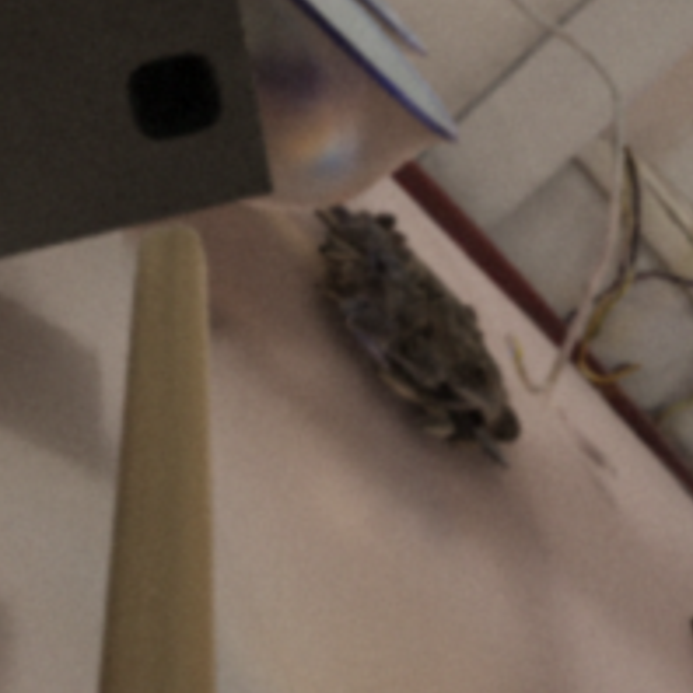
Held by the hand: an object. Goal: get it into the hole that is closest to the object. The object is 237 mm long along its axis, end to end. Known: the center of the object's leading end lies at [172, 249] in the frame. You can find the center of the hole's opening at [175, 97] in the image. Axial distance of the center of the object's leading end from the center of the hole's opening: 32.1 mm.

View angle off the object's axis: 27°
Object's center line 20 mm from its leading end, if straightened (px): [199, 375]
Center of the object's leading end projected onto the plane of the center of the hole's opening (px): [140, 108]
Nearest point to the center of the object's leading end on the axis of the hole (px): [215, 236]
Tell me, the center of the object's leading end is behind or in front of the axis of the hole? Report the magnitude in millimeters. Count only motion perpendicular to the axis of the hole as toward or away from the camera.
0 mm
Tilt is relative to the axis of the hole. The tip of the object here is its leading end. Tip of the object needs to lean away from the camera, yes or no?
No
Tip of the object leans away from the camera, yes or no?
Yes
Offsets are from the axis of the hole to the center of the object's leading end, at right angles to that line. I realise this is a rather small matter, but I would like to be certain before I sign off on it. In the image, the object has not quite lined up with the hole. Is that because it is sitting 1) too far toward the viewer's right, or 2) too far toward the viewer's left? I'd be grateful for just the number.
2
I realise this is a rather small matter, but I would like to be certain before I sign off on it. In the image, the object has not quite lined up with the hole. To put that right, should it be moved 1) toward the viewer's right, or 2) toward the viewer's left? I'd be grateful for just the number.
1
